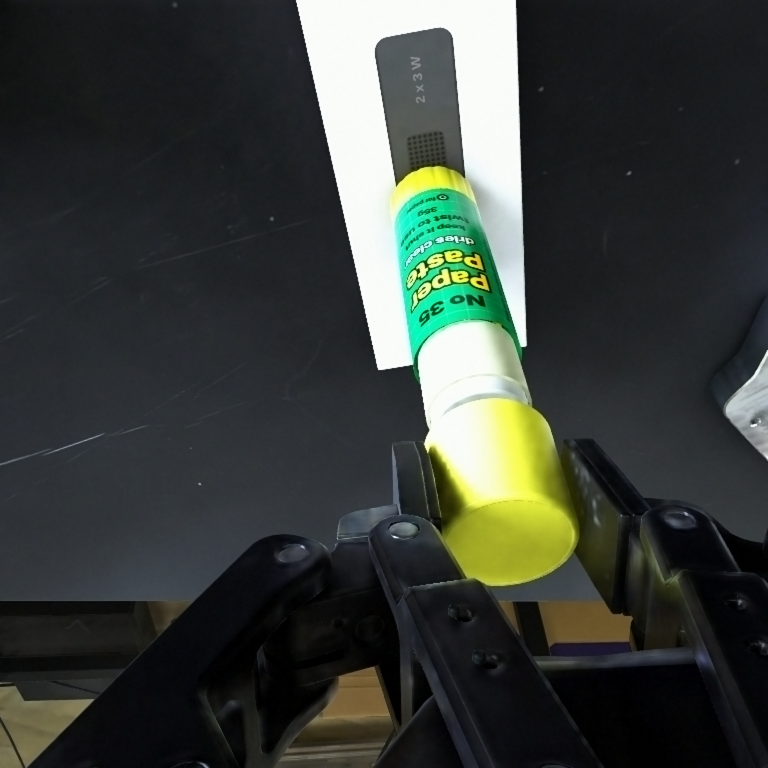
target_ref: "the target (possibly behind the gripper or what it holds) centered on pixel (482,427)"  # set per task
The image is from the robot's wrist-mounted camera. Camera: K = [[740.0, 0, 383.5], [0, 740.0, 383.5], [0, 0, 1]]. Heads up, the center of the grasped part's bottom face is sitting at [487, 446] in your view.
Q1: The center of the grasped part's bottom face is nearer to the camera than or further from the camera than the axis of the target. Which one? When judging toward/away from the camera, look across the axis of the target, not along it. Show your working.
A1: Leading end at [487, 446], target at [482, 427]
Gap along the axis ≈ 9.2 mm
Pushed straight on, it lands at [481, 418]
Its miss has a component of 8.3 px nearer to the camera
Scale that way ≈ 2.75 px/mm
Offset = 8.3 / 2.75 = 3.0 mm
So: nearer
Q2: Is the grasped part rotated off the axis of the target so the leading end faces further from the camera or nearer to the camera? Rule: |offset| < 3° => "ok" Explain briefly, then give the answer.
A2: If it were straight, the grasped part would be seen about 49° from end-on
It's seen about 45° from end-on
Its back end leans 49 - 45 = 4° nearer to the camera, so its leading end points further from the camera
So: further
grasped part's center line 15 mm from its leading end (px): [497, 493]
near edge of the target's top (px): [474, 392]
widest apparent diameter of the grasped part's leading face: 129 px
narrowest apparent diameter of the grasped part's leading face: 90 px
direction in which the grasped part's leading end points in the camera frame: [-0.04, -0.63, 0.77]
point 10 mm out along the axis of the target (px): [489, 457]
